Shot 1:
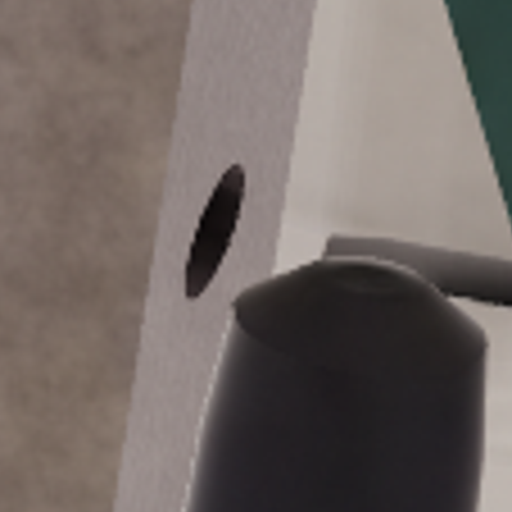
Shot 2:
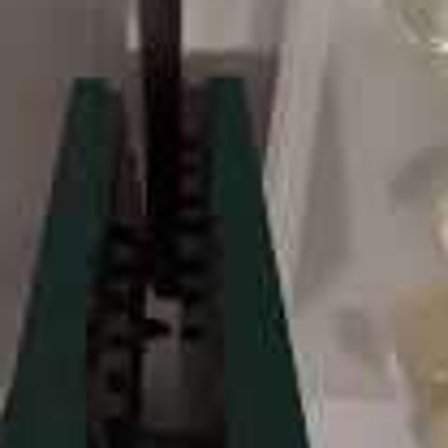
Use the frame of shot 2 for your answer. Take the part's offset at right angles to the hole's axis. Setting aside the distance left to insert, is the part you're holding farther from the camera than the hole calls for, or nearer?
Nearer

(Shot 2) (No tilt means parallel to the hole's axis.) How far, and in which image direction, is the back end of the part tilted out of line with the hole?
7° to the left

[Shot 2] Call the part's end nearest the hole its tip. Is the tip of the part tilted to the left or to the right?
The tip is tilted to the right.

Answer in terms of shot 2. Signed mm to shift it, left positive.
4.3 mm

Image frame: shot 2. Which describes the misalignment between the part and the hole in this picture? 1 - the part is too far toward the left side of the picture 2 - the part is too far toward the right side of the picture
2
